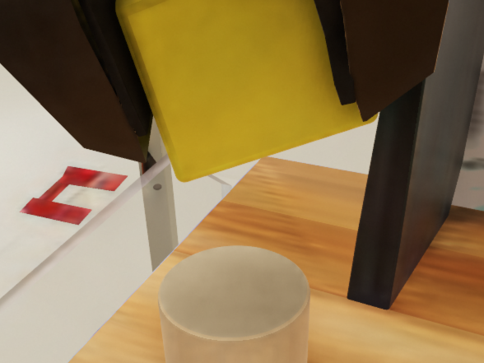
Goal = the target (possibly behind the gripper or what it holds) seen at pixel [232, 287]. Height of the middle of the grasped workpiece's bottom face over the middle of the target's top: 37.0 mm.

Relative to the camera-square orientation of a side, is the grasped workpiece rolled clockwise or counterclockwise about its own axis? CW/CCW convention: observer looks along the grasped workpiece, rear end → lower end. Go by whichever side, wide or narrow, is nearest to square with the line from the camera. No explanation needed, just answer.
counterclockwise
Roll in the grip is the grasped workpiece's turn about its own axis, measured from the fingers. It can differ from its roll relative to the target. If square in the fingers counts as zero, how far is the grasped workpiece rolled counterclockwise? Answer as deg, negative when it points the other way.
13.5
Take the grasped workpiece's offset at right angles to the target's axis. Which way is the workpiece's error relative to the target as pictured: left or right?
Right
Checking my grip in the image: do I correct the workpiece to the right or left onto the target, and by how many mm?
Left, 5.7 mm
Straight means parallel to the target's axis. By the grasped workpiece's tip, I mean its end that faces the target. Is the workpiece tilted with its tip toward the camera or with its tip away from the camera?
It's tilted 3.3° with its tip away from the camera.
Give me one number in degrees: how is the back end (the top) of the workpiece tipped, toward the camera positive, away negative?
+3.3°
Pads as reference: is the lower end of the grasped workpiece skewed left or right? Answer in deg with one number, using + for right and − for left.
-0.1
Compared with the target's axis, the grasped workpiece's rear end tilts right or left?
left
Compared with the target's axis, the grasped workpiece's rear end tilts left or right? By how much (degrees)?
left, 12.1°
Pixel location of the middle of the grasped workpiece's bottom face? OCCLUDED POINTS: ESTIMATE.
(260, 108)
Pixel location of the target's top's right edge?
(310, 285)
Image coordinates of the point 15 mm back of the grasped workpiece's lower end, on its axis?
(237, 20)
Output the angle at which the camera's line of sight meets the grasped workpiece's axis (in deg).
60.5°
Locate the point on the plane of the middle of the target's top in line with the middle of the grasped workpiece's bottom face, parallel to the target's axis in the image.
(262, 288)
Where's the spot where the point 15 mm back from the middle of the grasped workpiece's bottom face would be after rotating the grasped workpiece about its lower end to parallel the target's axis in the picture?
(259, 13)
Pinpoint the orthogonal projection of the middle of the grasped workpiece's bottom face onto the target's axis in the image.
(224, 110)
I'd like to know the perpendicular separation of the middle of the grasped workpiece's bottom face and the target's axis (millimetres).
5.7 mm
